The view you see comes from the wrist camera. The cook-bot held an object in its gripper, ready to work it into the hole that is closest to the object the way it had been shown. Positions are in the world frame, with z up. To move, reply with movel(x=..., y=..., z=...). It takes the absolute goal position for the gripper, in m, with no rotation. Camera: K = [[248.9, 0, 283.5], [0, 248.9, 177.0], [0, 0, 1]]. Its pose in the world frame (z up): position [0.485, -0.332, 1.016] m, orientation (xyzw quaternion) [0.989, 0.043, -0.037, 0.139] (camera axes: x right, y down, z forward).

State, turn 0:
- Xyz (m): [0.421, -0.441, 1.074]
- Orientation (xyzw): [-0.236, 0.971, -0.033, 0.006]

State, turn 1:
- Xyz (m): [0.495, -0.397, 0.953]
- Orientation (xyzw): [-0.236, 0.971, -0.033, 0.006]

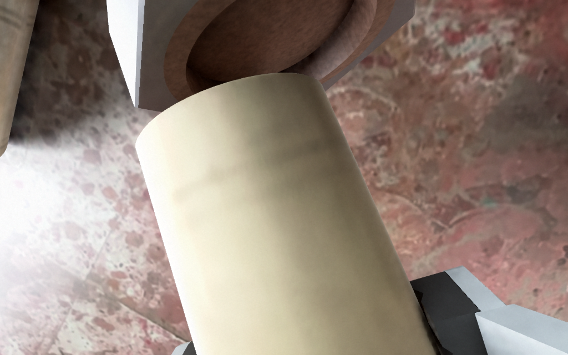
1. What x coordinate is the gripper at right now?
0.495

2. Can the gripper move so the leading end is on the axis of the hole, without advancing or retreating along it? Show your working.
Now at [0.495, -0.397, 0.953]
Move by [0.018, 0.009, -0.003]
x: 0.495 + 0.018 = 0.513
y: -0.397 + 0.009 = -0.388
z: 0.953 - 0.003 = 0.950
=> movel(x=0.513, y=-0.388, z=0.950)

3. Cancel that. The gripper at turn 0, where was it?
[0.421, -0.441, 1.074]

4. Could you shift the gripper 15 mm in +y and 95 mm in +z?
movel(x=0.495, y=-0.382, z=1.048)
